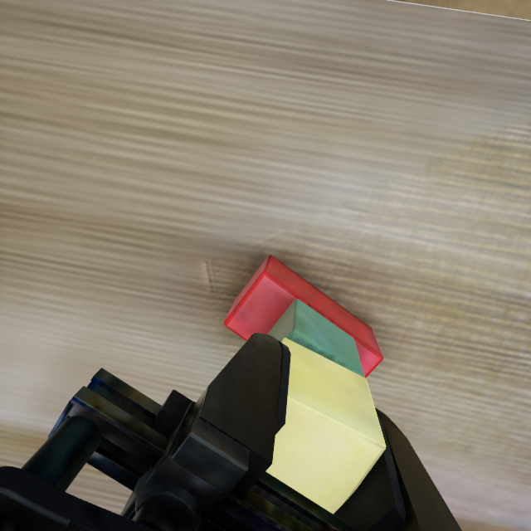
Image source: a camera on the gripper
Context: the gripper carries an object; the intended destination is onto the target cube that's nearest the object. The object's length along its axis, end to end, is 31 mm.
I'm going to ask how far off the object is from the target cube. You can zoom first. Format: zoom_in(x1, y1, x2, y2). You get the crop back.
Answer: zoom_in(180, 270, 440, 530)
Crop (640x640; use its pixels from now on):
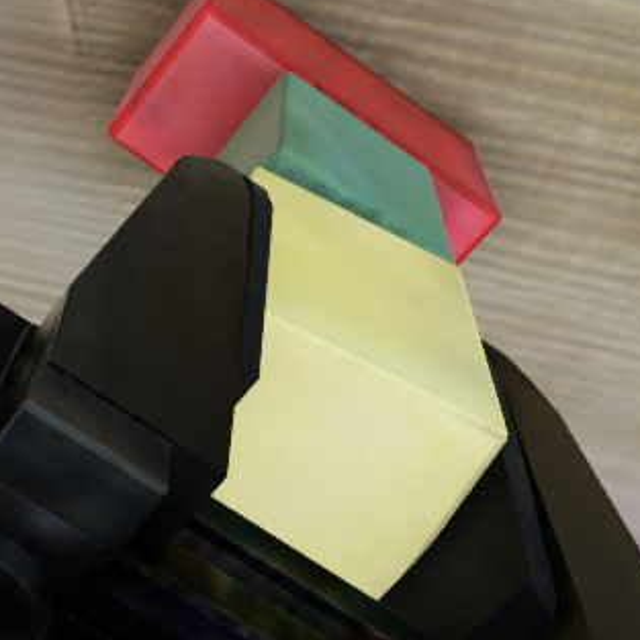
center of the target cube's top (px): [304, 285]
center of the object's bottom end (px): [304, 303]
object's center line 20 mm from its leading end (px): [305, 407]
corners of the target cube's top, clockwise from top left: [282, 144], [461, 270], [325, 416], [154, 300]
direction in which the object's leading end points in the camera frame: [0.09, -0.25, 0.96]
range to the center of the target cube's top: 13.5 cm
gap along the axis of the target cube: 5.2 mm
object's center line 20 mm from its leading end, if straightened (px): [304, 408]
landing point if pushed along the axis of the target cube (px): [305, 280]
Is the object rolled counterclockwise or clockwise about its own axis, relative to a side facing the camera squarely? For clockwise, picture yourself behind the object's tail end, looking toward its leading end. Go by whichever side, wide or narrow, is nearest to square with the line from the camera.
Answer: clockwise
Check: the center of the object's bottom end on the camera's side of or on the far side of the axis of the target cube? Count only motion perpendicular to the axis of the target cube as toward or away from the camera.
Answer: camera's side
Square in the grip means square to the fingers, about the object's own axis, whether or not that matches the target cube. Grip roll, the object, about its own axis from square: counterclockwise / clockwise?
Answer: counterclockwise
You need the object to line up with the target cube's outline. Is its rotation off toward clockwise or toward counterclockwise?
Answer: It's off toward counterclockwise.
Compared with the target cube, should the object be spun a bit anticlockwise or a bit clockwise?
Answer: clockwise
